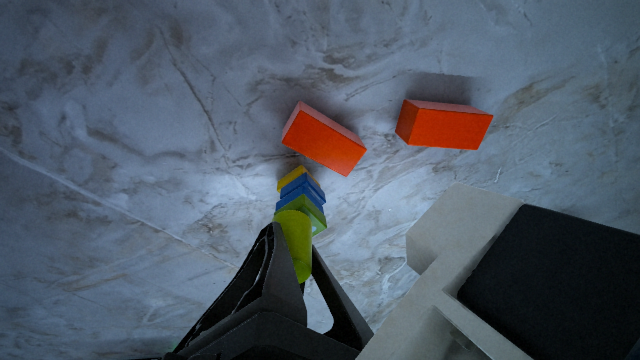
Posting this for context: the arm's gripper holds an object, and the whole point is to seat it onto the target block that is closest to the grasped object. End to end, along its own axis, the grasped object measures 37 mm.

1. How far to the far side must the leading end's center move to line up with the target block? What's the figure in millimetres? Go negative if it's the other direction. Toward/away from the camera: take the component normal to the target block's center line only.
5

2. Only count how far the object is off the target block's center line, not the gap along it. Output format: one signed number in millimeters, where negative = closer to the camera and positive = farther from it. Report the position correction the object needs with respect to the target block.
5

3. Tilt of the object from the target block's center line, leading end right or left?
right

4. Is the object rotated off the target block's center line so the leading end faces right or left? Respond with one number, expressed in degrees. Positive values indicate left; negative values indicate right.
-4.2
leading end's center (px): (291, 224)
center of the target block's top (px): (300, 226)
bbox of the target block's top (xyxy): [271, 204, 328, 247]
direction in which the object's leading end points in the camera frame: [-0.01, -0.59, 0.81]
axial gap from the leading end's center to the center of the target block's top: 3 mm
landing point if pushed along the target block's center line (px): (291, 221)
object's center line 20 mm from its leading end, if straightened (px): (291, 245)
